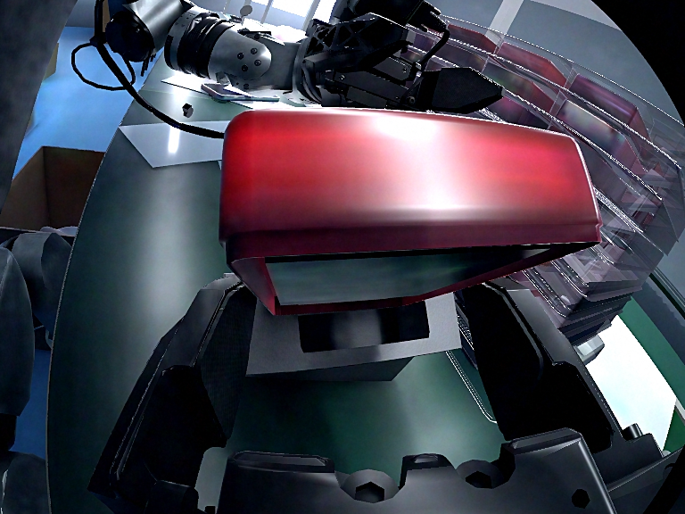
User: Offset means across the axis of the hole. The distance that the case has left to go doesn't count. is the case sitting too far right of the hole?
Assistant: no

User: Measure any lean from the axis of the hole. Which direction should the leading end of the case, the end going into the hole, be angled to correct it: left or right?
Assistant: left

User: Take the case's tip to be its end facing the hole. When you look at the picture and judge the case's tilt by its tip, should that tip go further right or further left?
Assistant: The tip should go further left.

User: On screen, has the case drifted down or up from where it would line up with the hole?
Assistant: Up

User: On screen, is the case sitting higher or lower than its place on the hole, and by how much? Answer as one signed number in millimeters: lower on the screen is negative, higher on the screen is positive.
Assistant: +13.9 mm

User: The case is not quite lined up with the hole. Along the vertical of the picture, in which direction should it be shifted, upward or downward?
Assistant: Downward

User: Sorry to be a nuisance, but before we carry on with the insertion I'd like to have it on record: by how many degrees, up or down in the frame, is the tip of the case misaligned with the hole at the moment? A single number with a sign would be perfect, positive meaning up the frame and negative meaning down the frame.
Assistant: +4°

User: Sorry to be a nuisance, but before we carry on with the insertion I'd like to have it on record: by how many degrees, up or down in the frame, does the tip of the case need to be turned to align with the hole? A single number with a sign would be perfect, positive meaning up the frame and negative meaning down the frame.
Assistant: -4°
